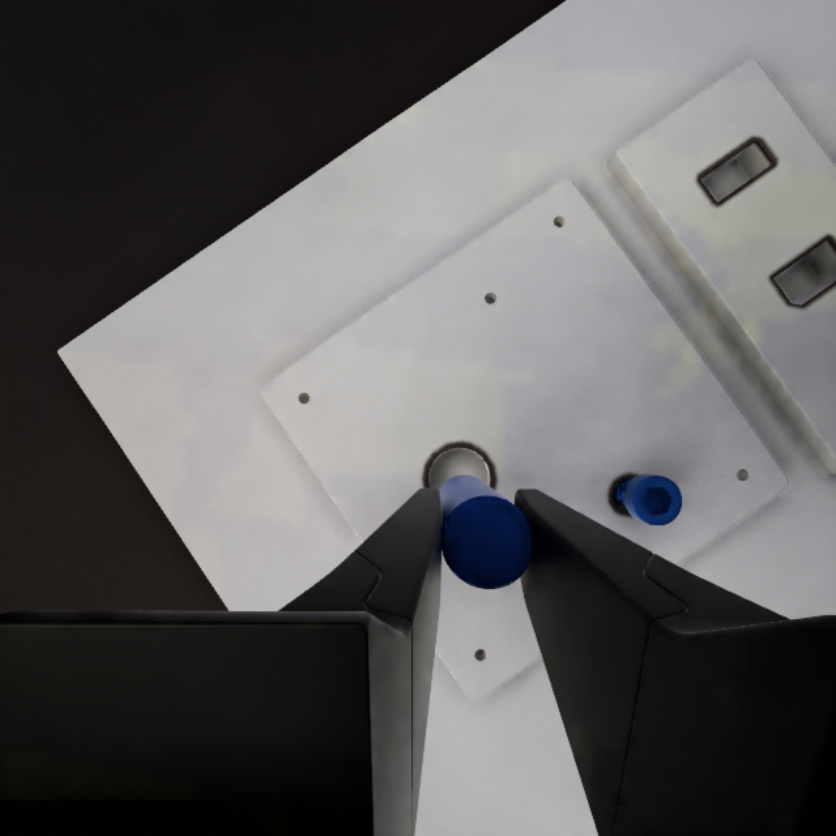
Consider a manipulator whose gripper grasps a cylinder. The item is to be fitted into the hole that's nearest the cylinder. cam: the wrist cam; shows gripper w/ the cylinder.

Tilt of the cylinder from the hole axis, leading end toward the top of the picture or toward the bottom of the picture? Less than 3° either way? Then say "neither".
neither
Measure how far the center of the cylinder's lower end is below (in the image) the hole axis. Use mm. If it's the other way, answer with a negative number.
5.5
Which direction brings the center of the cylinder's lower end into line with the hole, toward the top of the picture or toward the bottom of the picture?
up
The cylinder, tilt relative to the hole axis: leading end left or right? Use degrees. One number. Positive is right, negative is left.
-1
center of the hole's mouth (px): [459, 478]
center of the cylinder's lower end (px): [465, 505]
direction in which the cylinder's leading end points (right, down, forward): [0.01, 0.04, 1.00]
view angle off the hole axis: 6°
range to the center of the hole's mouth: 15.5 cm
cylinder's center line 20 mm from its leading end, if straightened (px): [471, 517]
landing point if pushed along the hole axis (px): [461, 498]
